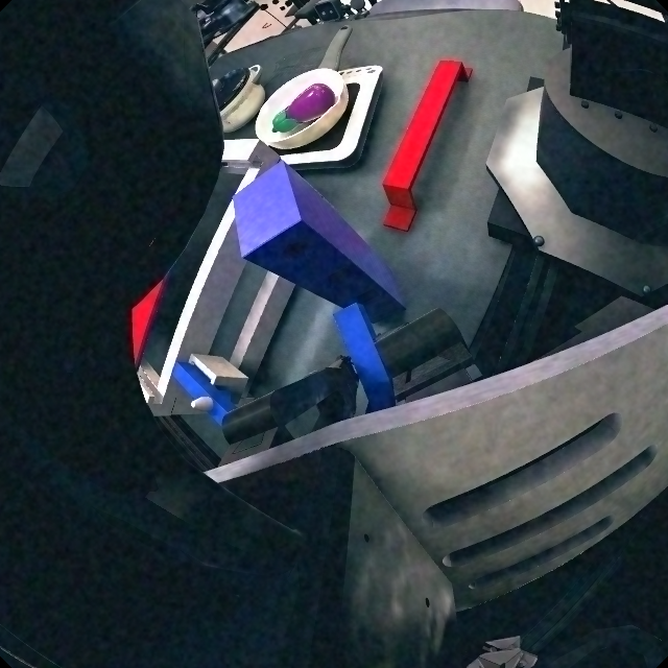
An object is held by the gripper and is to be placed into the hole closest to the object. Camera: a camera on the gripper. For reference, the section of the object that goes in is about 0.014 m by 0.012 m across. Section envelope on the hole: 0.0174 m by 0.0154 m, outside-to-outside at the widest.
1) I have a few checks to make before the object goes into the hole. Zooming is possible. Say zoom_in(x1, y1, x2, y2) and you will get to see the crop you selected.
zoom_in(230, 200, 460, 430)
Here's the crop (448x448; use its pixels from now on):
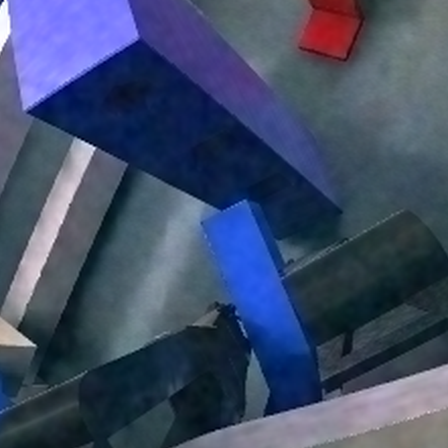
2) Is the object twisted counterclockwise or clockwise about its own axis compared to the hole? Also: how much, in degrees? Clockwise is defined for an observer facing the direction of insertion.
clockwise, 3 degrees
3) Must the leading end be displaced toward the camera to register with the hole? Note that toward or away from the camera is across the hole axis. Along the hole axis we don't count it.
no
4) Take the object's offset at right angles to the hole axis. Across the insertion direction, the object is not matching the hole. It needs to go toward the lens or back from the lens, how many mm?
Back from the lens, 10.4 mm.
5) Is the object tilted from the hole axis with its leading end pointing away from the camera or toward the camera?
toward
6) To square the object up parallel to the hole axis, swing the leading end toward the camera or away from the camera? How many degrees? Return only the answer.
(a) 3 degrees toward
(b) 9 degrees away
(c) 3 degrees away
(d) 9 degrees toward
b
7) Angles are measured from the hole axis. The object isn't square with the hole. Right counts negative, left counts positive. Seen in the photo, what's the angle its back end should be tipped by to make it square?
5°
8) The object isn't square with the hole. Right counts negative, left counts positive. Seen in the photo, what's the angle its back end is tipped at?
-5°
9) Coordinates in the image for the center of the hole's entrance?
[211, 152]
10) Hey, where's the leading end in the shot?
[230, 212]
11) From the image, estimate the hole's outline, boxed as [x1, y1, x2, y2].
[174, 130, 247, 171]
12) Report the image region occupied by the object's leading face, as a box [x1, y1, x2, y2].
[199, 198, 259, 224]
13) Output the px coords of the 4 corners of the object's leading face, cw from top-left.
[199, 221], [246, 198], [259, 203], [215, 224]
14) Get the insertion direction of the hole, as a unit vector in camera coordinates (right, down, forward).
[-0.27, -0.91, 0.30]
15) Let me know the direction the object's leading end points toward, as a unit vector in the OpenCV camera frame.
[-0.38, -0.91, 0.16]
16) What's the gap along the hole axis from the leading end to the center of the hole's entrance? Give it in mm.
24.0 mm
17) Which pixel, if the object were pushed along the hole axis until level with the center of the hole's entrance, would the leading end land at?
[205, 136]
